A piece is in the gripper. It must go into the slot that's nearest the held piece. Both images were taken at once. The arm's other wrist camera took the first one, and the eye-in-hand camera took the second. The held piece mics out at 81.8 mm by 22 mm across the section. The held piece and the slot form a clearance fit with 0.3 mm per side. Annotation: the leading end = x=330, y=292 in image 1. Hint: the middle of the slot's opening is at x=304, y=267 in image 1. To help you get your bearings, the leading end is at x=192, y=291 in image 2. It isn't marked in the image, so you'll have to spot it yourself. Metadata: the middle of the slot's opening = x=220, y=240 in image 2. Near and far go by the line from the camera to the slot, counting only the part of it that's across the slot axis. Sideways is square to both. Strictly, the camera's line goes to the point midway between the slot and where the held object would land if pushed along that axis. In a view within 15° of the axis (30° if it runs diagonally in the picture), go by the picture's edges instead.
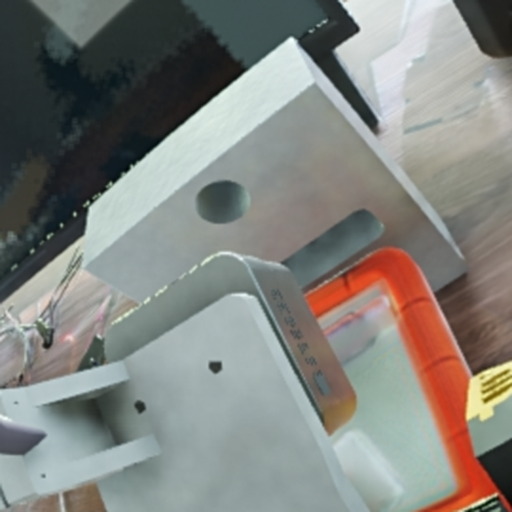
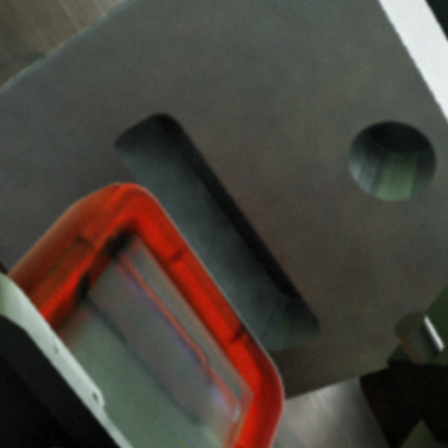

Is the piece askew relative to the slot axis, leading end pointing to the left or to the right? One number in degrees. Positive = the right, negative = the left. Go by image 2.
0
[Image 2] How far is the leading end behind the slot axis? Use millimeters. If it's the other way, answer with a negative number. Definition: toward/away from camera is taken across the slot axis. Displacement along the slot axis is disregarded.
+9.8
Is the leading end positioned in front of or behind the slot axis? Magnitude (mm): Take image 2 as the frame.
9.8 mm behind
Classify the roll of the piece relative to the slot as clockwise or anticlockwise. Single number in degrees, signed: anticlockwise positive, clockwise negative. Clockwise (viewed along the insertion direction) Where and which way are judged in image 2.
-1
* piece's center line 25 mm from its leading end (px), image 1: x=344, y=335
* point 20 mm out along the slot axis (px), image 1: x=313, y=300
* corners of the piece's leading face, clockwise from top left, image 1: x=259, y=319, x=382, y=242, x=401, y=262, x=284, y=335
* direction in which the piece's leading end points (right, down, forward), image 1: [-0.22, -0.63, 0.75]
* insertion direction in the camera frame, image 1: [-0.22, -0.62, 0.75]
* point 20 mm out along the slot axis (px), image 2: x=198, y=279
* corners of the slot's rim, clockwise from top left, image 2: x=107, y=141, x=167, y=106, x=327, y=333, x=267, y=355
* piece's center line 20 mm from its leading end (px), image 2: x=167, y=335
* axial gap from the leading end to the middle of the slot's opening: 14.2 mm
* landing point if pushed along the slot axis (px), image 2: x=208, y=264
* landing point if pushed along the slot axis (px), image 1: x=322, y=269
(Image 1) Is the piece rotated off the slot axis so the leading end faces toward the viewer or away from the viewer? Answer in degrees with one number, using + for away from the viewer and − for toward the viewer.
0
